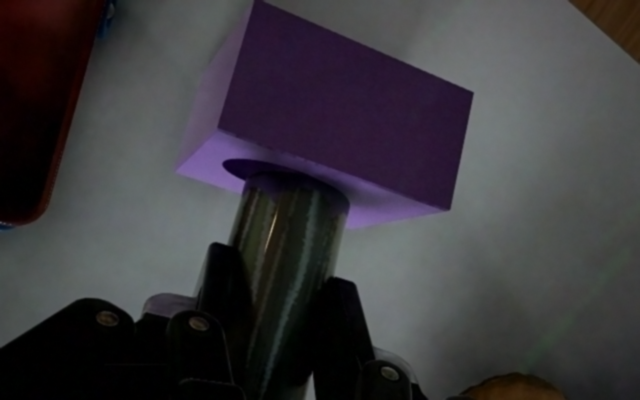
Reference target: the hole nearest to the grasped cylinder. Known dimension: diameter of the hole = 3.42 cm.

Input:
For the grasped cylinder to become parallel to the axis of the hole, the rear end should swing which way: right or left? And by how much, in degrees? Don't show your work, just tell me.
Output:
Right, 0.3 degrees
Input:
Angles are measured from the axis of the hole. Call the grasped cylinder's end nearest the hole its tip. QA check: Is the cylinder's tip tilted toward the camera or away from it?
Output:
The tip is tilted 7.3° away from the camera.
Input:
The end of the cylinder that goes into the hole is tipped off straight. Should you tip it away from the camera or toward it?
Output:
toward
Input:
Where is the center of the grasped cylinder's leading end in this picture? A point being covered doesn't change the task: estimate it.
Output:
(298, 193)
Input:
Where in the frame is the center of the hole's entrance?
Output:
(277, 179)
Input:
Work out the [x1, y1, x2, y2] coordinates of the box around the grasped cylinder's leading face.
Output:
[246, 169, 350, 214]
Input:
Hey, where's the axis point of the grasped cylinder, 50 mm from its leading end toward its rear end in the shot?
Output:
(255, 357)
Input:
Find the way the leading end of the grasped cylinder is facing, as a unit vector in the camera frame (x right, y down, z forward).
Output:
[0.23, -0.91, 0.34]
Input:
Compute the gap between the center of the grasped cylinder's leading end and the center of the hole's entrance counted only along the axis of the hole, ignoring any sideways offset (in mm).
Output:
2.7 mm
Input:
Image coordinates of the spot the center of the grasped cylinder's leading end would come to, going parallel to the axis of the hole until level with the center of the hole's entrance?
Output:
(300, 184)
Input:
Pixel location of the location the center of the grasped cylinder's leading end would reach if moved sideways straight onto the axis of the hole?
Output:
(274, 187)
